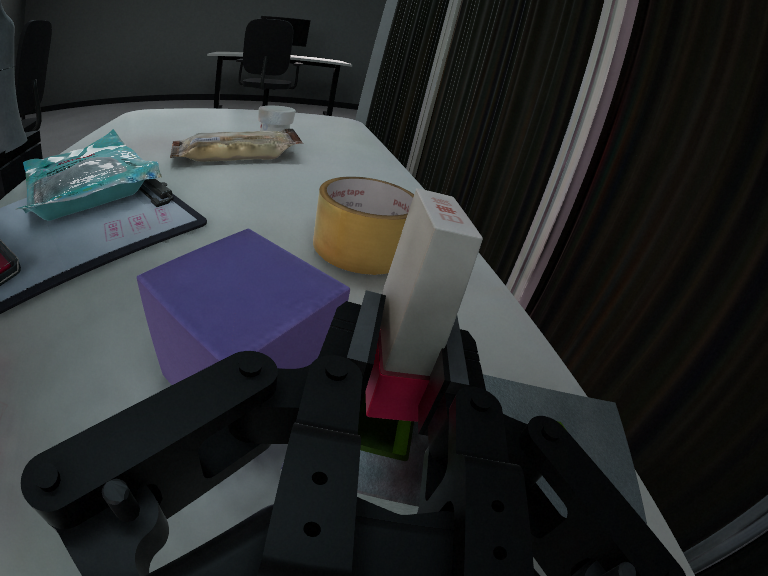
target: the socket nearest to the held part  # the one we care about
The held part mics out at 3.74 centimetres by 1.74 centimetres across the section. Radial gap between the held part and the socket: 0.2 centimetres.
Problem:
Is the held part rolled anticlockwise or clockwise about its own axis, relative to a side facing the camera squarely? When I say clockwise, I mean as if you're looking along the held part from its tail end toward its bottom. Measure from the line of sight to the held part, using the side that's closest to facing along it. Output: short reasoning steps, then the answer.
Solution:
Across its bottom, its midline runs from (364, 375) to (412, 381)
Square to the camera, that would run from (365, 370) to (412, 386)
So it's rolled about 17° anticlockwise
Answer: anticlockwise

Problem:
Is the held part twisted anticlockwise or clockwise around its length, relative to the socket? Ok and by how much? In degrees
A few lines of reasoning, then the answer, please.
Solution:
Across its bottom, its midline runs from (364, 375) to (412, 381)
Matched to the socket, that would run from (365, 371) to (413, 384)
So it's rolled about 12° anticlockwise
Answer: 12° anticlockwise

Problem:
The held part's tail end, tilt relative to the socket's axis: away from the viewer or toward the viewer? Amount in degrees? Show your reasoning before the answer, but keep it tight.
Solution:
If it were straight, the held part would be seen about 42° from end-on
It's seen about 47° from end-on
Its tail end leans 47 - 42 = 5° away from the viewer, so its bottom points toward the viewer
Answer: 5° away

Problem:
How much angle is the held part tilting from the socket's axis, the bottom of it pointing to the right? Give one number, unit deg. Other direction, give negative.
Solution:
-1

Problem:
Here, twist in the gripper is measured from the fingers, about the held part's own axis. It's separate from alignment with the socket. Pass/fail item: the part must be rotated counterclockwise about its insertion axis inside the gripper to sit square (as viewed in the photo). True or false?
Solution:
False

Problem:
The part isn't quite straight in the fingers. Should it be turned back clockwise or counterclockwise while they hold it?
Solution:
It should be turned back clockwise, 8 degrees.

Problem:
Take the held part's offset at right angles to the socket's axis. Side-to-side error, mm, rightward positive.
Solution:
-1.8 mm
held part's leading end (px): (389, 378)
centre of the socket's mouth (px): (385, 403)
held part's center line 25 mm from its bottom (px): (408, 322)
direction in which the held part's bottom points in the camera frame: [-0.23, 0.83, 0.50]
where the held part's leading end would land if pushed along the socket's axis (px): (381, 403)
